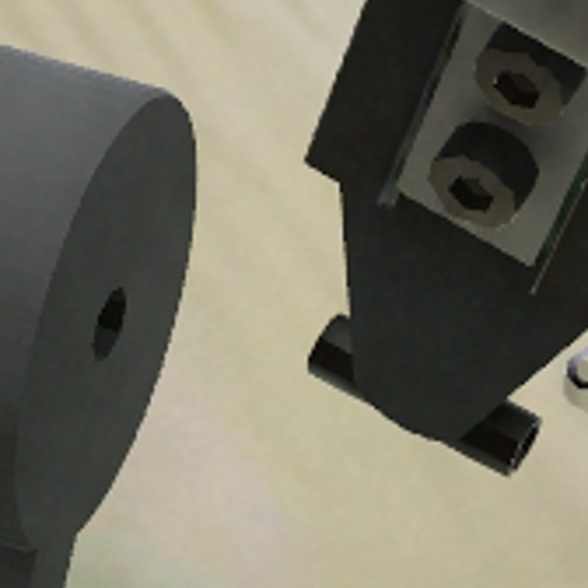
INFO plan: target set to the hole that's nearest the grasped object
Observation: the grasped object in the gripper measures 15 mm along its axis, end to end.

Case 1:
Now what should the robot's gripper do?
Swing the grasped object's back end 12° toward the top of the picture and 2° nearer to the camera, pivoting on its leading end. Move the grasped object 2.7 mm toward the bottom of the picture and 7.7 mm further from the camera. Then guide it straight in.
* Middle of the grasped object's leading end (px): (324, 342)
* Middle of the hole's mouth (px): (109, 324)
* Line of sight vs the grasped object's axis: 79°
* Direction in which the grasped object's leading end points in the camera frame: [-0.88, -0.46, 0.15]
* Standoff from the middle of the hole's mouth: 16.4 mm
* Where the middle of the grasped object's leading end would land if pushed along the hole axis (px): (89, 275)
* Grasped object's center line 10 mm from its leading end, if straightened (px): (469, 383)
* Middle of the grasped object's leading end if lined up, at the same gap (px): (338, 389)
